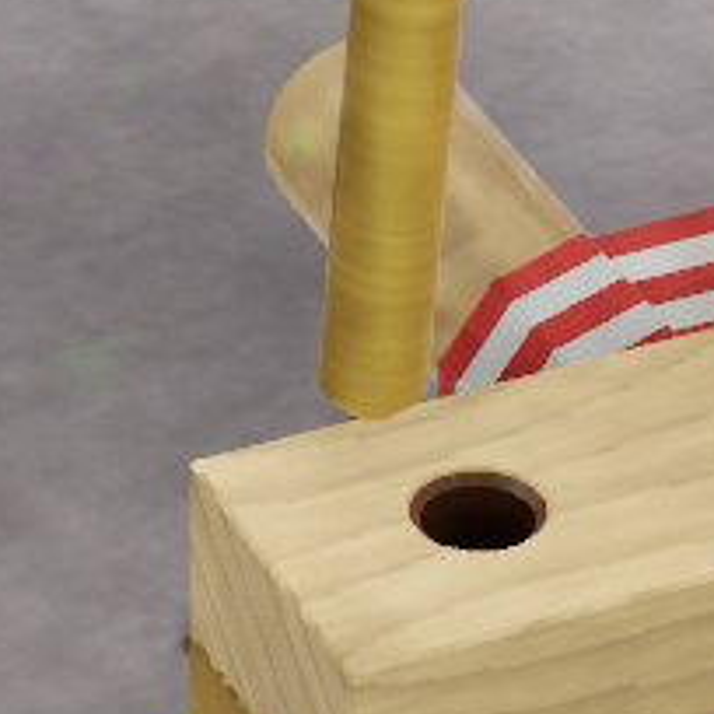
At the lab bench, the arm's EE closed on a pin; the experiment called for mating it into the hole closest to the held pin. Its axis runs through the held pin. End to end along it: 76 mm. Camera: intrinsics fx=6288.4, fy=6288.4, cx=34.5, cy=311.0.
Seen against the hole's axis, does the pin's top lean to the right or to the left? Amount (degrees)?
right, 3.6°
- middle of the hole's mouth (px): (478, 508)
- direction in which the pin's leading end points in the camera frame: [-0.05, 0.86, 0.51]
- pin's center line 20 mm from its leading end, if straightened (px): (375, 95)
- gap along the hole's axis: 10.8 mm
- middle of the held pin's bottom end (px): (370, 405)
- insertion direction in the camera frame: [0.02, 0.83, 0.56]
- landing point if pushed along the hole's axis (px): (368, 565)
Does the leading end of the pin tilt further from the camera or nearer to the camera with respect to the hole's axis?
nearer
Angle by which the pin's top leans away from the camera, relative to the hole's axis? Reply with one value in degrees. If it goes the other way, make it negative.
4.1
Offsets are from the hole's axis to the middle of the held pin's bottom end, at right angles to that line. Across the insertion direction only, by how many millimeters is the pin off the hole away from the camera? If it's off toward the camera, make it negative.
-5.6 mm
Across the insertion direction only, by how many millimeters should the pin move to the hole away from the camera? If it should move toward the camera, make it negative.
+5.6 mm
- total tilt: 5.4°
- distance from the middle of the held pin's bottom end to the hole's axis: 8.3 mm
